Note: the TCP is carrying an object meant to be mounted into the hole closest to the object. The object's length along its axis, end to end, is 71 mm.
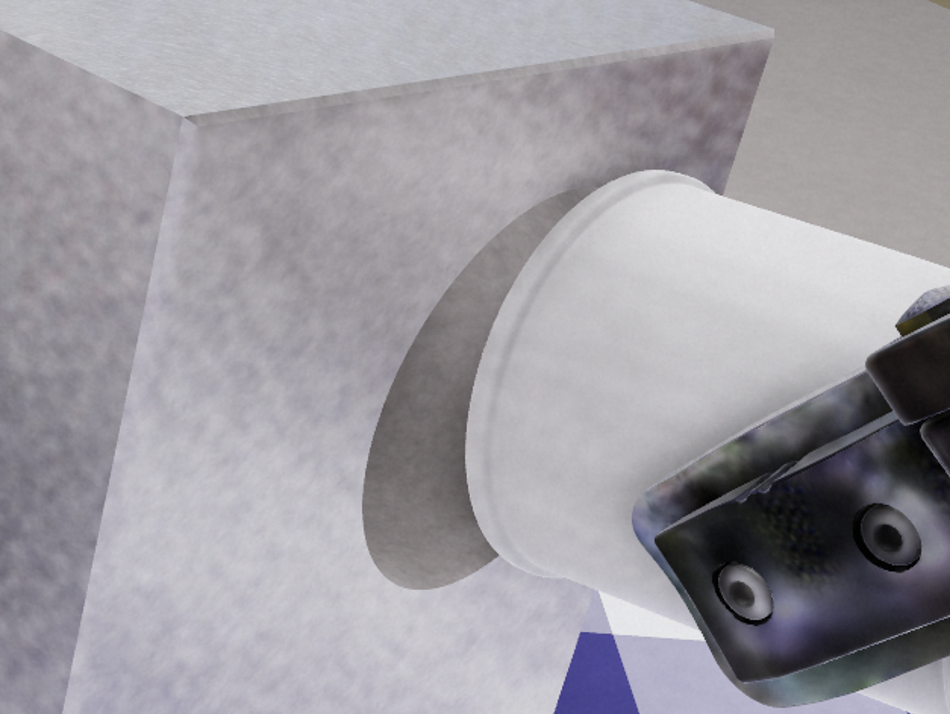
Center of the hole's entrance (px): (514, 392)
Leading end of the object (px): (604, 372)
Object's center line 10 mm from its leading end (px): (689, 403)
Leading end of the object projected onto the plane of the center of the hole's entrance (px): (563, 351)

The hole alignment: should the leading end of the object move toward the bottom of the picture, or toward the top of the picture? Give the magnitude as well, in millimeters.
Down, 6.2 mm

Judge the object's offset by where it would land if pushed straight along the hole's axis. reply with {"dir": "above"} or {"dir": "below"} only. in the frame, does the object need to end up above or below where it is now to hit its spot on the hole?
{"dir": "below"}

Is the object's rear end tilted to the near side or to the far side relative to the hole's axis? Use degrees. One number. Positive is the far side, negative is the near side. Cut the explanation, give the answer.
-7

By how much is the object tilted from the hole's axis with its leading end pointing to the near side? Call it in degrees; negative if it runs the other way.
-7

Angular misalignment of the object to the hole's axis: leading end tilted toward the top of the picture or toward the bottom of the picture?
Down

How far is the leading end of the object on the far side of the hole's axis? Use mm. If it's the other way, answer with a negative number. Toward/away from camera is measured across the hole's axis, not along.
+5.7

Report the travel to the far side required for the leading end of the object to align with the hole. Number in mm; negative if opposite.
-5.7
